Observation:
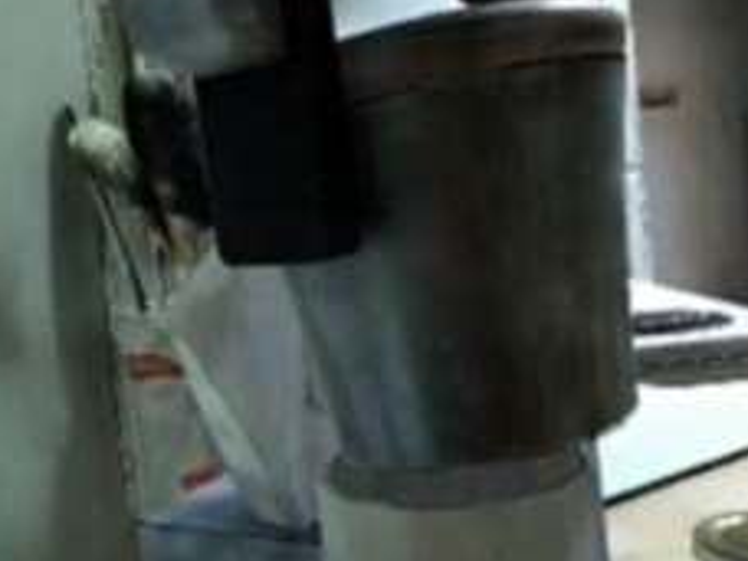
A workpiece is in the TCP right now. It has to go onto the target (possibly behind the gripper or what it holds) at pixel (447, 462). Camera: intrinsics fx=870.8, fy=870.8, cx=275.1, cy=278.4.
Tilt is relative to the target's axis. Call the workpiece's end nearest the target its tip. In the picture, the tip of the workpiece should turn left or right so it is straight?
left
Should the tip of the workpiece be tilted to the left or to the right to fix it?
The tip should be tilted to the left.
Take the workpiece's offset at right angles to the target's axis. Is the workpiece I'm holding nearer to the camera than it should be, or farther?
It's farther than it should be.
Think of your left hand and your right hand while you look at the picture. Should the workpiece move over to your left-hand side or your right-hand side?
It should move over to the left-hand side.
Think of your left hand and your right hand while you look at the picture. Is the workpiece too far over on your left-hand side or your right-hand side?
It's too far over on the right-hand side.
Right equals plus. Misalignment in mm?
6 mm
